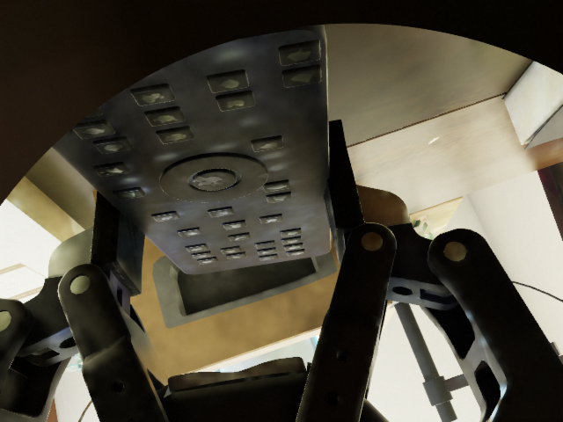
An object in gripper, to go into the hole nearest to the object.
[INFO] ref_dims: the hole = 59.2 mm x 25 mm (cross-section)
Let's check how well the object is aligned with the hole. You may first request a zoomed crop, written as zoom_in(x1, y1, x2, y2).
zoom_in(30, 20, 380, 370)
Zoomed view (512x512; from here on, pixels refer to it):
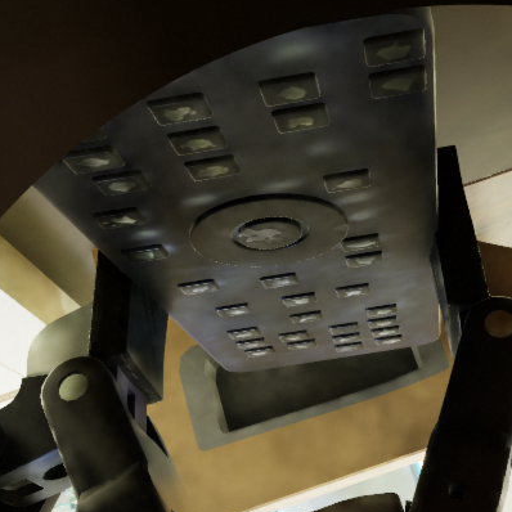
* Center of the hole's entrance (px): (311, 361)
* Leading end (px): (330, 321)
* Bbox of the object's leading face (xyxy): [231, 269, 433, 375]
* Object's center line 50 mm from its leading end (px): (299, 252)
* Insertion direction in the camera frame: [0.04, 0.35, 0.94]
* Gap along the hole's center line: 10.0 mm
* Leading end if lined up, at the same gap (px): (307, 352)
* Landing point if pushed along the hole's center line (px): (333, 332)
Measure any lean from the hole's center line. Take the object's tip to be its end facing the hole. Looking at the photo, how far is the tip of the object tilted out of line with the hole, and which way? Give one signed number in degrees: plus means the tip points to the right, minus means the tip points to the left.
3°
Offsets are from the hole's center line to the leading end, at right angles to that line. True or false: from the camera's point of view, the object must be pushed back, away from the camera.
False
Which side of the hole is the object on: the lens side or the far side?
the far side
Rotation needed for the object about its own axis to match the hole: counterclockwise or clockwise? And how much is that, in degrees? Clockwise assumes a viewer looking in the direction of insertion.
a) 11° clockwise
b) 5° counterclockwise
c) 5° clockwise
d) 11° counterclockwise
d
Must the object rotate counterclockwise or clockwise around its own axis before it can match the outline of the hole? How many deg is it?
Counterclockwise, 11°
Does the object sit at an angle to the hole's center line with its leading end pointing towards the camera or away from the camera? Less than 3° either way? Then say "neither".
neither
